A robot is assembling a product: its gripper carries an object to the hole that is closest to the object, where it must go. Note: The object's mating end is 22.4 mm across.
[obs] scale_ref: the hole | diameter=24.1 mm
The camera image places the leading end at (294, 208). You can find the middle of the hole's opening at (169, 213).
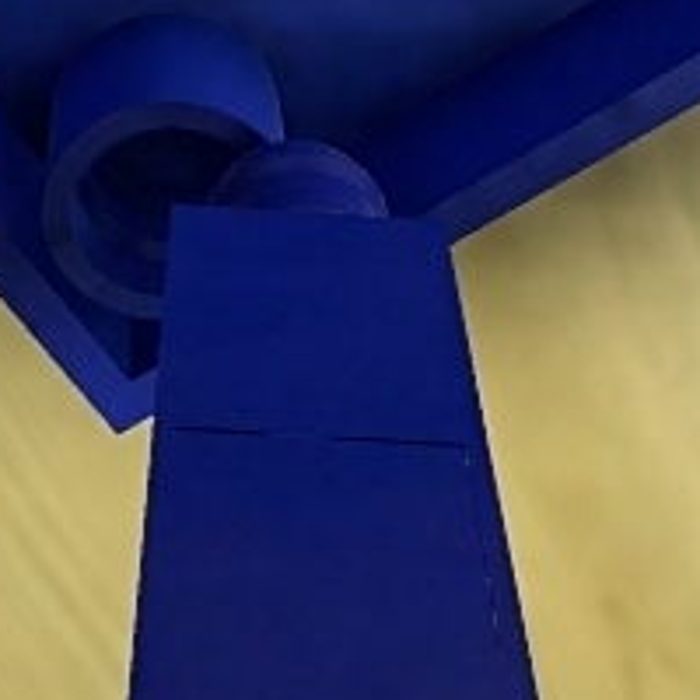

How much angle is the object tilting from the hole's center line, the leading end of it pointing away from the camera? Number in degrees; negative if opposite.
0.7

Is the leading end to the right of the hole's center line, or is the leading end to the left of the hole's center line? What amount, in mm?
right, 16 mm

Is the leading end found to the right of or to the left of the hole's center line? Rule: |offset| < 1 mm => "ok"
right

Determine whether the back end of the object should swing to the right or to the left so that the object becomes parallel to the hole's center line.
right

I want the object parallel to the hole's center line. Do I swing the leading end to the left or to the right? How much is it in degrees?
left, 3.9°

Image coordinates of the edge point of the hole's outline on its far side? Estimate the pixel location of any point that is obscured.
(178, 296)

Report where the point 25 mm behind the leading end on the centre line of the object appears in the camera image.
(299, 328)

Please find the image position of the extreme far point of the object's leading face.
(300, 278)

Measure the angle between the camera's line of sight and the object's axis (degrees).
31.5°

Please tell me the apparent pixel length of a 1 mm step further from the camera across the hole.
6.9

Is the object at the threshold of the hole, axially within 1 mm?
yes

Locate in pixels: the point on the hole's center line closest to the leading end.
(169, 217)

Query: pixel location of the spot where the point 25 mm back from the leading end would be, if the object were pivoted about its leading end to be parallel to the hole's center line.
(314, 329)

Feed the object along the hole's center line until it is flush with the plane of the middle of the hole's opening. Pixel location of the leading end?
(294, 204)
